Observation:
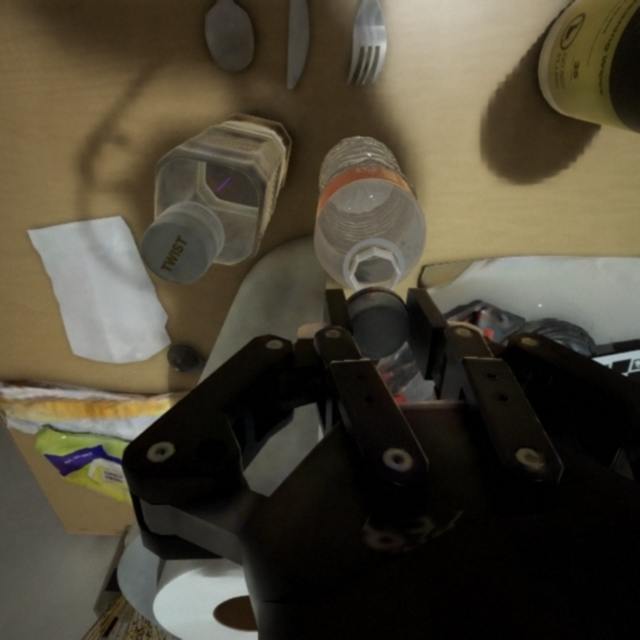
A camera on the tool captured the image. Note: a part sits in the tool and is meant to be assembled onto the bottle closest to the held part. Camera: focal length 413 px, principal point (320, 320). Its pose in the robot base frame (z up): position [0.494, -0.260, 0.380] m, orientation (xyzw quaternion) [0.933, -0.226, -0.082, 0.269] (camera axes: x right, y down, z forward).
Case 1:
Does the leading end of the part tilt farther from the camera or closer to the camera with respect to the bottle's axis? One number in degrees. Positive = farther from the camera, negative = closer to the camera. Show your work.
If it were straight, the part would be seen about 33° from end-on
It's seen about 29° from end-on
Its back end leans 33 - 29 = 4° closer to the camera, so its leading end points farther from the camera
Answer: 4

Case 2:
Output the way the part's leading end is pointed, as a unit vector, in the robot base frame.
[-0.11, -0.04, -0.99]

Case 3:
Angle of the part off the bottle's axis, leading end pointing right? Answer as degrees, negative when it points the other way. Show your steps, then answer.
Leading end at (373, 319)
10 mm back along its center line: (377, 331)
If it were straight, that would be at (375, 333)
The difference has a component of 2.5 px right
At about 2.52 px/mm, that's 2.5 / 2.52 = 1.0 mm
Its back end leans asin(1.0 / 10) = 6° that way, so its leading end points left
Answer: -6

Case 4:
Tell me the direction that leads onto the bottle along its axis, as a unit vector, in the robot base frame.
[0.00, 0.00, -1.00]

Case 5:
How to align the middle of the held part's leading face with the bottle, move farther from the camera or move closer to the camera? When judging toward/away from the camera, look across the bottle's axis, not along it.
Closer

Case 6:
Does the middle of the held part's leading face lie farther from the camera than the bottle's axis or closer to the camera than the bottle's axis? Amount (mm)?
2.2 mm farther

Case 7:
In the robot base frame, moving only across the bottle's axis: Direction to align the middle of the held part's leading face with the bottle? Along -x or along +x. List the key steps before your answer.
Move right ≈ 4.0 mm, along [0.96, -0.27, 0.00]
Move farther from the camera ≈ -2.2 mm, along [-0.27, -0.96, 0.00]
x: 4.0 × 0.96 + -2.2 × -0.27 = 4.4 mm
Answer: +x

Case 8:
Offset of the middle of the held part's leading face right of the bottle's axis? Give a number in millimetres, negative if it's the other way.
-4.0

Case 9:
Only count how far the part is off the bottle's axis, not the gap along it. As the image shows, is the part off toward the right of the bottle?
No

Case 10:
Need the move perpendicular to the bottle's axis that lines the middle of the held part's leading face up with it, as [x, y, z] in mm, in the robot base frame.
[4.4, 1.0, 0.0]
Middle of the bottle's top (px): (375, 276)
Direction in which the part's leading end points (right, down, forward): [-0.05, -0.46, 0.88]
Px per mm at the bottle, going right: 2.1
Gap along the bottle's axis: 34.9 mm
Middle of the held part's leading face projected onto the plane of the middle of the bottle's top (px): (367, 281)
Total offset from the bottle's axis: 4.5 mm
